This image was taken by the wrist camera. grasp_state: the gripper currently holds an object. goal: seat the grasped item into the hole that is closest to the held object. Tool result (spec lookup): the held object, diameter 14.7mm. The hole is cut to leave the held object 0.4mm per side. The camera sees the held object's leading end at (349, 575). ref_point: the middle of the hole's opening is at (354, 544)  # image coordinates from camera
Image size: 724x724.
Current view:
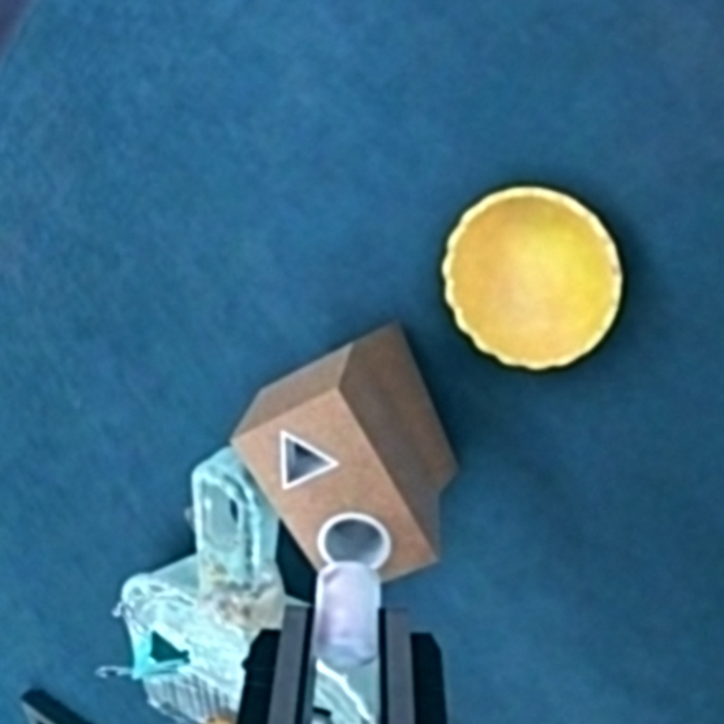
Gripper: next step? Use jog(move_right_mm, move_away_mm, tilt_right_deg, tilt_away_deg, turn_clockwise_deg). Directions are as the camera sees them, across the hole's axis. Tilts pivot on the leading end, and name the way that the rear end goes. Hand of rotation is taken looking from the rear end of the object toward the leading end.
jog(-0.1, 0.1, -7, -22, 0)
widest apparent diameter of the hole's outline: 61 px
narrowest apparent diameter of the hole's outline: 50 px
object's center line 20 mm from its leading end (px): (346, 651)
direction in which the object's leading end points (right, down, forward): [0.04, -0.75, 0.66]
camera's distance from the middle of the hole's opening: 17.1 cm
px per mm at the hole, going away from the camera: 3.2
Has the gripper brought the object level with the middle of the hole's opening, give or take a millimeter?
no
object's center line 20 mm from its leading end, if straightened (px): (339, 630)
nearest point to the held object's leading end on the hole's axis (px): (348, 575)
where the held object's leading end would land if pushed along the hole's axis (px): (354, 544)
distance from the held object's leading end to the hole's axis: 0.2 mm
